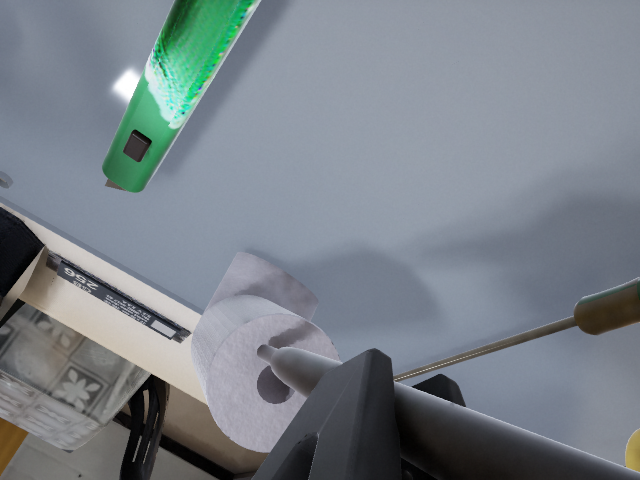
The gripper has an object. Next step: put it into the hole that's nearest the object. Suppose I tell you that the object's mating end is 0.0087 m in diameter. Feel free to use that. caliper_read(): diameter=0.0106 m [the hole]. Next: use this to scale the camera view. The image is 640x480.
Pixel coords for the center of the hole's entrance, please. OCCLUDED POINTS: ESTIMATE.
[277, 383]
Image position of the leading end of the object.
[264, 352]
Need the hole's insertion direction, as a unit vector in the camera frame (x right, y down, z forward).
[-0.26, 0.00, 0.96]
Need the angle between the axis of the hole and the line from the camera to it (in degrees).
17°
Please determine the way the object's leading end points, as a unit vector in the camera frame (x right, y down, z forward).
[-0.35, 0.04, 0.94]
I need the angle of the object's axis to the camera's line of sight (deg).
17°
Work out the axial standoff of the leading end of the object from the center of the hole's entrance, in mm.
3.1 mm
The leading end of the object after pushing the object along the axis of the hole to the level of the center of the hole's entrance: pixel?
[262, 350]
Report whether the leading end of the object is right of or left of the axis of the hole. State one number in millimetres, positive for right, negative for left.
-3.9
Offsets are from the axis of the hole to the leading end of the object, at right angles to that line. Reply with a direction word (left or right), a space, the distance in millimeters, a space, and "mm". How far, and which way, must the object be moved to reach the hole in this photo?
right 3.9 mm
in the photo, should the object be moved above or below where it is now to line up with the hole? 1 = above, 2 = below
2
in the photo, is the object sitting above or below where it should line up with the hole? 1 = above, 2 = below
1
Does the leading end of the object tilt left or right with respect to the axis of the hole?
left
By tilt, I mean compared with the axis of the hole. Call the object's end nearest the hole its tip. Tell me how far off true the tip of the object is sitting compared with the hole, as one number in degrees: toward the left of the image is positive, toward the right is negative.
5°
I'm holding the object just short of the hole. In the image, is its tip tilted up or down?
Down
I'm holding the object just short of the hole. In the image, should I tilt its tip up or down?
Up
